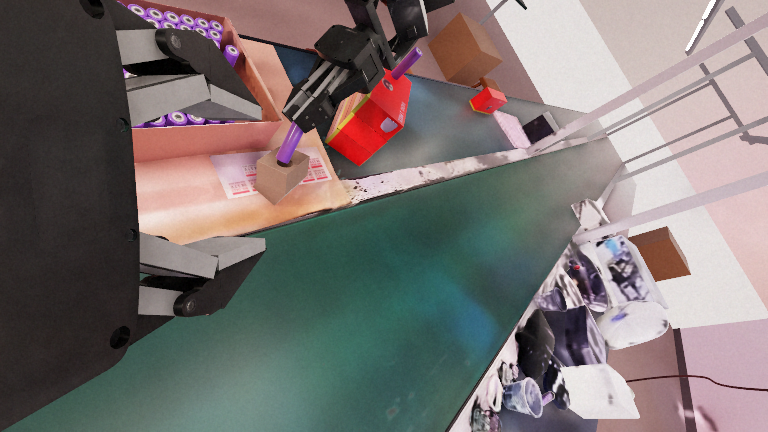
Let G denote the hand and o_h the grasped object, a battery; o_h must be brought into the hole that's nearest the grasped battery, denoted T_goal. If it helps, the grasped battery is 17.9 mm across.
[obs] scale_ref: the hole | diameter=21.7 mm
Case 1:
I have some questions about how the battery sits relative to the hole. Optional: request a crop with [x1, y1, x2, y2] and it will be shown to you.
[230, 90, 330, 190]
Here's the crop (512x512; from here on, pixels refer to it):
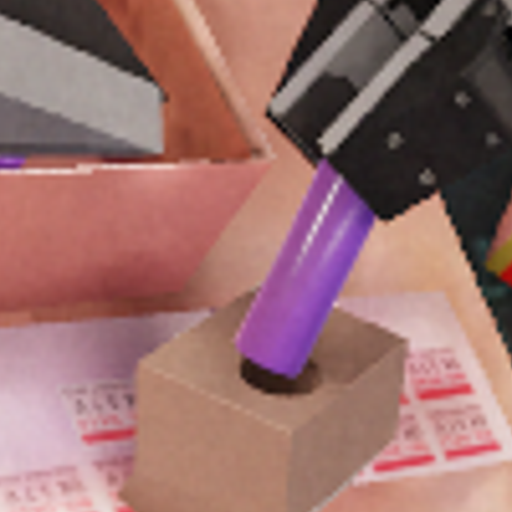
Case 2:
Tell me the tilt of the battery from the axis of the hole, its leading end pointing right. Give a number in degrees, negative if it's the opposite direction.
-20
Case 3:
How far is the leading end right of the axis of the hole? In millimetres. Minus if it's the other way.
-4
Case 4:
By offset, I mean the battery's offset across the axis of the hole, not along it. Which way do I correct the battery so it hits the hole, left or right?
right
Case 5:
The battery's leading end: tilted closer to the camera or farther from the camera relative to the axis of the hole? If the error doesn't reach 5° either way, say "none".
Closer
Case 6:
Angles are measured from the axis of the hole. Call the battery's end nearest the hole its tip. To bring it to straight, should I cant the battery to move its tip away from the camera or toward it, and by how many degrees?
Tip away from the camera, 22°
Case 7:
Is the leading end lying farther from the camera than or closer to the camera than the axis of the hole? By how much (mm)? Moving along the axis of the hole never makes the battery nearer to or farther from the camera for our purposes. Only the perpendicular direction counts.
Can't tell exactly from this view: somewhere between 6 mm closer and 5 mm farther. I'd look again from closer, or from another side.
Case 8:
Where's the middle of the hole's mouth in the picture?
(281, 373)
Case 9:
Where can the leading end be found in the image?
(266, 361)
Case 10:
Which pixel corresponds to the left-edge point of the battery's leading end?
(232, 345)
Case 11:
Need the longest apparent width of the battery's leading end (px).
72 px
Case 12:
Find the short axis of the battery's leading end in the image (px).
13 px
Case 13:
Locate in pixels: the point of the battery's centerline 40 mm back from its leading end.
(332, 225)
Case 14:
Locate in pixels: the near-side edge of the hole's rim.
(280, 396)
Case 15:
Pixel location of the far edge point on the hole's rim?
(283, 350)
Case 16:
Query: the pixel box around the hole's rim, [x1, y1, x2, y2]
[239, 350, 323, 396]
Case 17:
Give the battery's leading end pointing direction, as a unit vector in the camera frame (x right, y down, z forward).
[-0.50, 0.85, 0.19]
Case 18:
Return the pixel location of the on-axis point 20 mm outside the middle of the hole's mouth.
(286, 309)
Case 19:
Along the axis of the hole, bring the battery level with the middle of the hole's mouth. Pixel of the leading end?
(264, 378)
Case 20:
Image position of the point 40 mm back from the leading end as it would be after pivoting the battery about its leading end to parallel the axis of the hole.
(275, 226)
